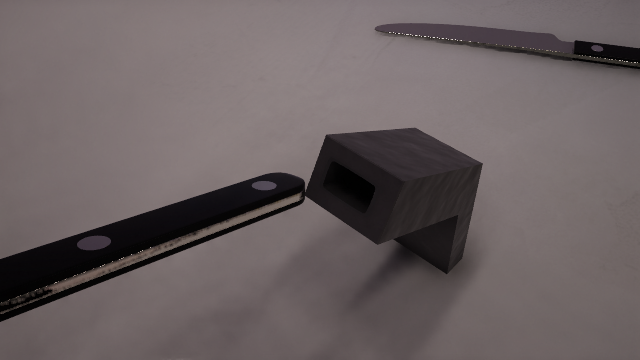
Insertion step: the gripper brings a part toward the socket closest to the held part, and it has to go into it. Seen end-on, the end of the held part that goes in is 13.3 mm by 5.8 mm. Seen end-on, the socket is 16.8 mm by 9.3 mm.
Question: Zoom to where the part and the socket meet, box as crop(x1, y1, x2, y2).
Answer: crop(150, 30, 420, 300)
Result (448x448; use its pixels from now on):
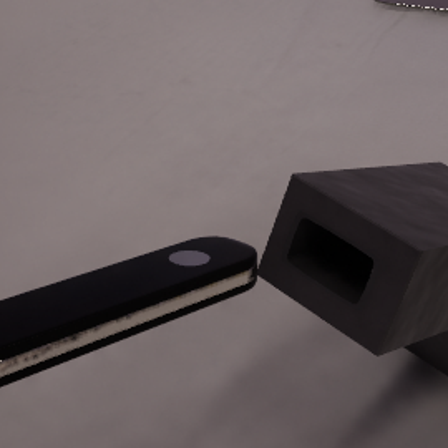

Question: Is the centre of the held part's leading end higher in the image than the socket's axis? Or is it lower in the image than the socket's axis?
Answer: Higher

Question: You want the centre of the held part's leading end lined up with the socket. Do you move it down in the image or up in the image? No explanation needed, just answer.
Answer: Down

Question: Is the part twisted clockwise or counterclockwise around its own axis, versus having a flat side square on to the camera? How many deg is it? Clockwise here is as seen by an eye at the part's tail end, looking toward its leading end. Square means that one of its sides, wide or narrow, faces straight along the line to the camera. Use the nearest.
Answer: 30° clockwise

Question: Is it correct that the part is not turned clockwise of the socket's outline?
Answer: Yes

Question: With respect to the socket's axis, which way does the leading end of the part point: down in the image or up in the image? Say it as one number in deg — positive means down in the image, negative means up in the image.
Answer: -7

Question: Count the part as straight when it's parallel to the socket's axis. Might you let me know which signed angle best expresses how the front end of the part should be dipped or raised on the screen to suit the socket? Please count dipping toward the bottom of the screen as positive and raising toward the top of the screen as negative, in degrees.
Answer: +7°

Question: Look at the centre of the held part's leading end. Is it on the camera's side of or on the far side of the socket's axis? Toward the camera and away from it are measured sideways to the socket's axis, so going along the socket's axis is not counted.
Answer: Far side

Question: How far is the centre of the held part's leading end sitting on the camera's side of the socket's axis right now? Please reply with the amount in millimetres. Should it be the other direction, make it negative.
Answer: -5.0

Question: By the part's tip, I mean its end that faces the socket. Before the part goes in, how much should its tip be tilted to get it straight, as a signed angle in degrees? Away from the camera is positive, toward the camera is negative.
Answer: +7°
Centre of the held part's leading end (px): [245, 255]
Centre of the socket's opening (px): [329, 260]
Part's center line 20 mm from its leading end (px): [152, 288]
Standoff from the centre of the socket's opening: 16.1 mm
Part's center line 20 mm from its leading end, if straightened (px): [159, 271]
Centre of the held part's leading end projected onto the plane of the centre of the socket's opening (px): [302, 245]
